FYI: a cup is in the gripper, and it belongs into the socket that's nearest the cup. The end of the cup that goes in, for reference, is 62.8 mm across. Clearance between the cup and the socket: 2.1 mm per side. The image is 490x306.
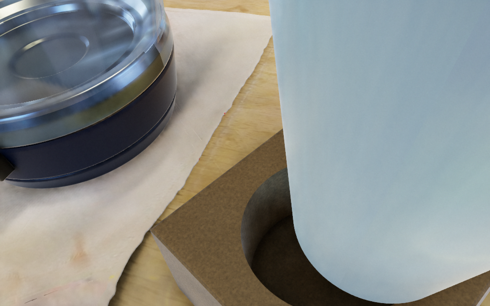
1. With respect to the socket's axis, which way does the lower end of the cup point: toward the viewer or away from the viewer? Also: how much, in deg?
Away, 7°
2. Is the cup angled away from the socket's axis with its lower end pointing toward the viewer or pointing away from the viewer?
Away
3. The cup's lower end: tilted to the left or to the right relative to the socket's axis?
Left
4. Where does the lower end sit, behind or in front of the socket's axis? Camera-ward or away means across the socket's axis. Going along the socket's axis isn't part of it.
In front
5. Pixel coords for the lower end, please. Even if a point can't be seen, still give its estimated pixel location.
(375, 220)
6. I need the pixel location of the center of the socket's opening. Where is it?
(332, 225)
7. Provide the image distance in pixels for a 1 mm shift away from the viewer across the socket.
2.3
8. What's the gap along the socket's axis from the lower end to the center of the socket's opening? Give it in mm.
11.8 mm
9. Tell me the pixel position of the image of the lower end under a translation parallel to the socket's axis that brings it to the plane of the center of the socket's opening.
(371, 239)
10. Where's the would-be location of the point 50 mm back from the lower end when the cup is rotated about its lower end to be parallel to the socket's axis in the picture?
(396, 102)
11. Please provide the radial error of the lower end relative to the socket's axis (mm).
14.5 mm
